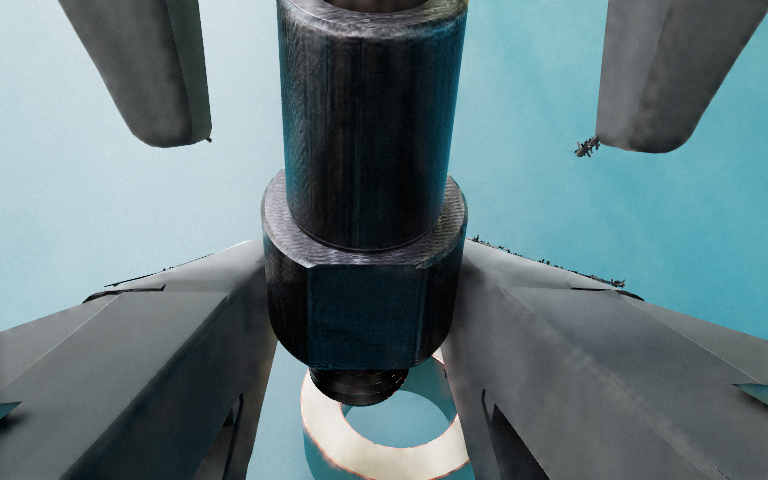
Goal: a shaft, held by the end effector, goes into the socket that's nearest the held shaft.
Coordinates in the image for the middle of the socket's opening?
(399, 394)
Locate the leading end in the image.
(356, 371)
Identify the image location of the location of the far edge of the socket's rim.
(400, 346)
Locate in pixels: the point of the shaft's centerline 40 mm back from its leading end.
(367, 81)
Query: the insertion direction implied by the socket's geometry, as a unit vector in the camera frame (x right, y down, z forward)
[-0.03, 0.72, 0.70]
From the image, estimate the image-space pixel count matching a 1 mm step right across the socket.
7.9
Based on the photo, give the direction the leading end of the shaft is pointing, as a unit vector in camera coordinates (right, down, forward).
[-0.05, 0.73, 0.68]
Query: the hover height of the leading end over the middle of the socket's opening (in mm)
6.9 mm
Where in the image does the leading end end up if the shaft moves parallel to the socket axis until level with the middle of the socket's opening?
(356, 404)
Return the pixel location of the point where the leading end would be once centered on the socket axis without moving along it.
(401, 361)
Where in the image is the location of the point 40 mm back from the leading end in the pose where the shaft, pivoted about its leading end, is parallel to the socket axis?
(358, 85)
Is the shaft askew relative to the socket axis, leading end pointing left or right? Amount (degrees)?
left, 1.0°
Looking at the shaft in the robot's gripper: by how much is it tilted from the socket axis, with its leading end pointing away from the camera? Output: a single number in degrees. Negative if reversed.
-1.0
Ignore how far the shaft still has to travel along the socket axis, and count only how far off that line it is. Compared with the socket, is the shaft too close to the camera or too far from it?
Too close
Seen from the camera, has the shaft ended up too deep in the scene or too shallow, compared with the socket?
Too shallow
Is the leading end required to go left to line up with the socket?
no
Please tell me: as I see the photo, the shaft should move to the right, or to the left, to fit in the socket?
To the right
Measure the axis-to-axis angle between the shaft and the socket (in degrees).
1.5°
